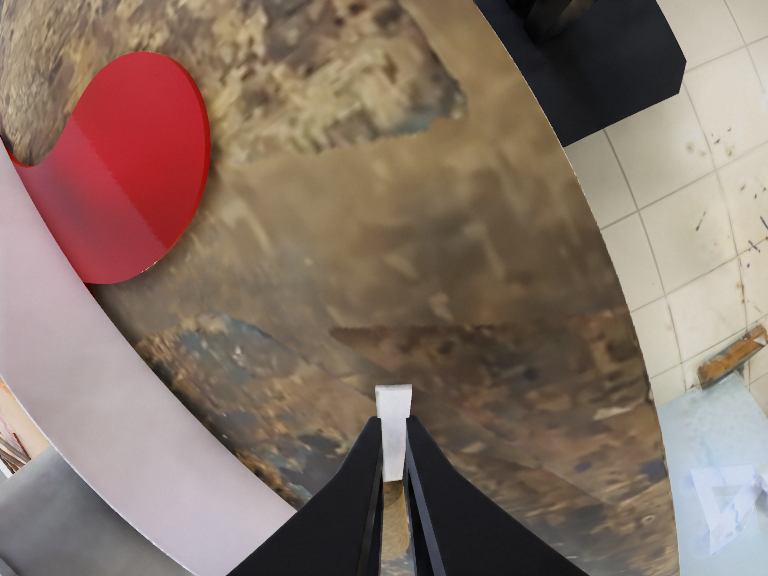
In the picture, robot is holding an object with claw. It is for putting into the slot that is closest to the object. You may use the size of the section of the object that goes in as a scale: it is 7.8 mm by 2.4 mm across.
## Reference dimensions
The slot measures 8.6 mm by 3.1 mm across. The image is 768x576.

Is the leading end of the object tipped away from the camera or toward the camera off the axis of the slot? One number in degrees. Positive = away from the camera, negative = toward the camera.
1

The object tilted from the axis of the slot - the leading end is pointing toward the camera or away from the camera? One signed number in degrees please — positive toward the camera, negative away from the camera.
-1
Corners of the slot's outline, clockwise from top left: (365, 483), (390, 486), (388, 493), (362, 490)
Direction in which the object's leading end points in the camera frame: [0.01, 0.92, 0.40]

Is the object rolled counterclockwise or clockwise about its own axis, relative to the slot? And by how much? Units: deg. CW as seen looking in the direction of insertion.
11 degrees counterclockwise

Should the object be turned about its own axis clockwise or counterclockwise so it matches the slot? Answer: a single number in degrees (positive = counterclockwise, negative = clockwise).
-11
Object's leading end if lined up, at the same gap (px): (375, 481)

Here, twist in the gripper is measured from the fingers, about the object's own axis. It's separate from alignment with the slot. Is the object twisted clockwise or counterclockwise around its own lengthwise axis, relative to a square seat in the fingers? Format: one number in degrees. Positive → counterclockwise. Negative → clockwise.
-2
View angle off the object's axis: 38 degrees

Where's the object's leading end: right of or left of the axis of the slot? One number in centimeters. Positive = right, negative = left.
0.55

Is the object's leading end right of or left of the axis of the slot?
Right
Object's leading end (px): (392, 479)

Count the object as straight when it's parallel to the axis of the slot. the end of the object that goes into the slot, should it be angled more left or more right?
right
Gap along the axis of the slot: 0.39 cm
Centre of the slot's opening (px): (376, 488)
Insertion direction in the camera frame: [0.10, 0.92, 0.39]
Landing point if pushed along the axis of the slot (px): (393, 486)

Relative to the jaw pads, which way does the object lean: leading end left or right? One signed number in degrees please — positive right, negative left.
-1
